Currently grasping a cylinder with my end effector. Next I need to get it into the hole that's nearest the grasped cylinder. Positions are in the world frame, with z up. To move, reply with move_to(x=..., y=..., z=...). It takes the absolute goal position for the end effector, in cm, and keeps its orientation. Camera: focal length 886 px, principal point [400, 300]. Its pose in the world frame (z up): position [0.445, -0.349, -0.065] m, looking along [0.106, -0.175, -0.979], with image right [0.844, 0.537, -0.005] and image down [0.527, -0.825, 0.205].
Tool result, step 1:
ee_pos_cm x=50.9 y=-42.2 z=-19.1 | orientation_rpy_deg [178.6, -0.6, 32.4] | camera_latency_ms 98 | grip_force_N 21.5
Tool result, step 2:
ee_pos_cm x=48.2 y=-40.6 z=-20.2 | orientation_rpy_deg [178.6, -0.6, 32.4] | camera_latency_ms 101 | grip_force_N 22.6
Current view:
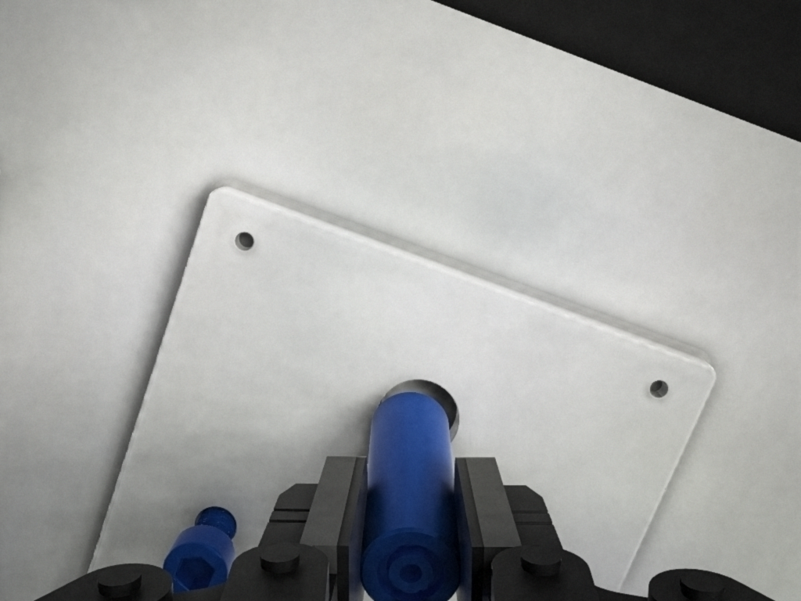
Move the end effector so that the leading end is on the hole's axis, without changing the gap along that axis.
move_to(x=48.3, y=-40.4, z=-20.2)
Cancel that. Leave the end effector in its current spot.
move_to(x=48.2, y=-40.6, z=-20.2)
